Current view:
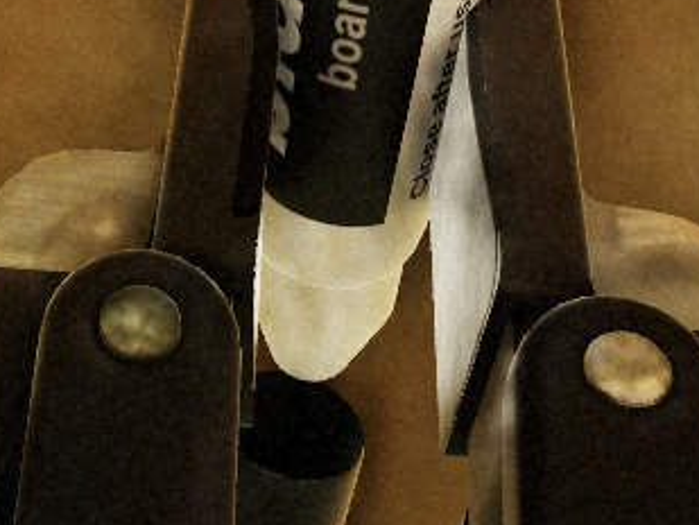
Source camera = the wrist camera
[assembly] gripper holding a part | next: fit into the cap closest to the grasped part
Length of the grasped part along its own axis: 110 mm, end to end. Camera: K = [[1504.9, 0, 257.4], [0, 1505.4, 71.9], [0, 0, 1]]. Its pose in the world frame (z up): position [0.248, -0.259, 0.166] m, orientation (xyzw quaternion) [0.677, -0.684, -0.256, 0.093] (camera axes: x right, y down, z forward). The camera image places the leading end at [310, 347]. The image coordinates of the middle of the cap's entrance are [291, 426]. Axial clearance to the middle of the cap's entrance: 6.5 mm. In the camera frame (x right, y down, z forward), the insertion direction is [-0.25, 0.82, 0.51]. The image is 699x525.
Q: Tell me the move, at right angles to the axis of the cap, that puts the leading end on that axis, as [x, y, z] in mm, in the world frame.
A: [-0.2, -0.7, 4.6]
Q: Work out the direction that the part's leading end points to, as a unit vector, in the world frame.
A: [-0.96, 0.19, -0.22]
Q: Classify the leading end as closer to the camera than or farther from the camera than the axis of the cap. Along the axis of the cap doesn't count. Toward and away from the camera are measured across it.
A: Farther
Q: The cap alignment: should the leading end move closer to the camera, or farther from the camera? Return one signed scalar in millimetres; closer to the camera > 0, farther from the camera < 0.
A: 4.5
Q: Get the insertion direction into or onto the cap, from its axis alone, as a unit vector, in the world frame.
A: [-0.95, 0.31, 0.01]
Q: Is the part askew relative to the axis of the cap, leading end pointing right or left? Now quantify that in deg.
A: 6° right
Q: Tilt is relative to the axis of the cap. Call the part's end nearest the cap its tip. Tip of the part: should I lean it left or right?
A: Left.
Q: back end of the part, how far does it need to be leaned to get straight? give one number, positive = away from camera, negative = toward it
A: +14°
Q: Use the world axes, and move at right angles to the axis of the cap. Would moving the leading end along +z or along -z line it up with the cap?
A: +z
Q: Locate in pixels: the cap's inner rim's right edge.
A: [361, 452]
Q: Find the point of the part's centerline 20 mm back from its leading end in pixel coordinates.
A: [332, 216]
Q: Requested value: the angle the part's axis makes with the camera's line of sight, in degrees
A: 37
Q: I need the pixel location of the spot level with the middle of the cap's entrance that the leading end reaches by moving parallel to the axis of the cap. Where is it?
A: [293, 393]
